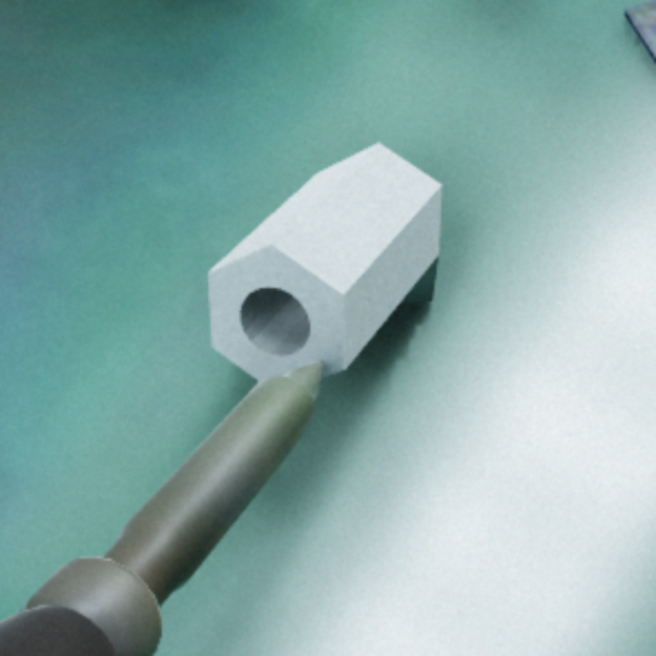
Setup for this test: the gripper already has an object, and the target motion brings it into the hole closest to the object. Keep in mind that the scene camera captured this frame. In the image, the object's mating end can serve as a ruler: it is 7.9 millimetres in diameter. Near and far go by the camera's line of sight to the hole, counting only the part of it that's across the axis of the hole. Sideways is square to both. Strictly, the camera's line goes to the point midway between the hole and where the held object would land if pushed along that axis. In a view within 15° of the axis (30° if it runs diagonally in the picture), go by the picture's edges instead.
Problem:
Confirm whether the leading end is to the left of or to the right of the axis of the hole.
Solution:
Right

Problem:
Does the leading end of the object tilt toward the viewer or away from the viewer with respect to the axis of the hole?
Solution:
Away

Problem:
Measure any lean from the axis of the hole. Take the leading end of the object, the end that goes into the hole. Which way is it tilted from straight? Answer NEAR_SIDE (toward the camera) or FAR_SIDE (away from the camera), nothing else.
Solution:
FAR_SIDE

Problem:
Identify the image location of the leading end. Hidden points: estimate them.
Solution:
[317, 366]

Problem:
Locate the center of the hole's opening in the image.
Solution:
[274, 321]

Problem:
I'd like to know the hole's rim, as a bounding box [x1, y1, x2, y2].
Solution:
[240, 286, 310, 356]

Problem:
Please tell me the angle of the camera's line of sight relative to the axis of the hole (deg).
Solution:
35°

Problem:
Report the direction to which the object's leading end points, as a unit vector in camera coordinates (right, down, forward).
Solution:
[0.48, -0.43, 0.77]

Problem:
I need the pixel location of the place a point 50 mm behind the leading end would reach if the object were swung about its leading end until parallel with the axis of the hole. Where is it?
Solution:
[119, 600]

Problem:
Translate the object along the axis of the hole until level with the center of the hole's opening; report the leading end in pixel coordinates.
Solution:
[325, 357]
